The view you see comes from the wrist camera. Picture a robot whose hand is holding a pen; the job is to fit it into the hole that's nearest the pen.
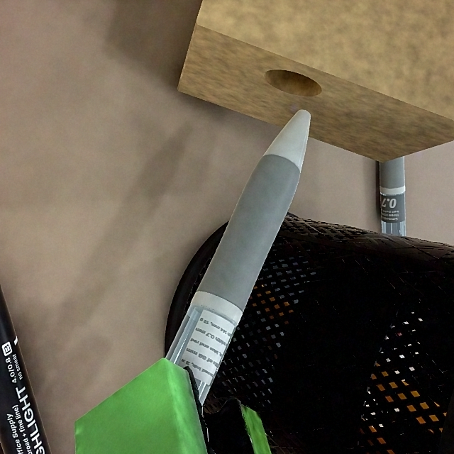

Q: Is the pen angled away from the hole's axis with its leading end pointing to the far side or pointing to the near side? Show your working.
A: If it were straight, the pen would be seen about 72° from end-on
It's seen about 56° from end-on
Its tail end leans 72 - 56 = 16° to the near side, so its leading end points to the far side
So: Far side
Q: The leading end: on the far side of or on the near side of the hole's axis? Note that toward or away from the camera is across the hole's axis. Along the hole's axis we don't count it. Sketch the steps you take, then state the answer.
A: Leading end at (304, 113), hole at (292, 83)
Gap along the axis ≈ 5.2 mm
Pushed straight in, it lands at (310, 93)
Its miss has a component of 4.8 px to the far side
Scale that way ≈ 1.5 px/mm
Offset = 4.8 / 1.5 = 3.2 mm
So: Far side
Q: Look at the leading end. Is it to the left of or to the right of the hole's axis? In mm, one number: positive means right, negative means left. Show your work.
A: Leading end at (304, 113), hole at (292, 83)
Gap along the axis ≈ 5.2 mm
Pushed straight in, it lands at (310, 93)
Its miss has a component of 20.1 px right
Scale that way ≈ 4.22 px/mm
Offset = 20.1 / 4.22 = 4.8 mm
So: 4.8
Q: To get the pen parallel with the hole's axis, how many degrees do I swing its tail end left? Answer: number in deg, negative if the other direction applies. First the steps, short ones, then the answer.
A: Leading end at (304, 113)
50 mm back along its center line: (219, 301)
If it were straight, that would be at (244, 315)
The difference has a component of 27.6 px left
At about 4.55 px/mm, that's 27.6 / 4.55 = 6.1 mm
Its tail end leans asin(6.1 / 50) = 7° that way, so its leading end points right
So: -7
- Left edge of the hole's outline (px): (263, 75)
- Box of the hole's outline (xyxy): [263, 69, 321, 96]
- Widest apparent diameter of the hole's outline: 60 px
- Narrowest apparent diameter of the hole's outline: 22 px
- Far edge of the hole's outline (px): (289, 93)
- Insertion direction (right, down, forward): [0.29, -0.95, 0.07]
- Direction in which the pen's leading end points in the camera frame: [0.40, -0.85, 0.34]
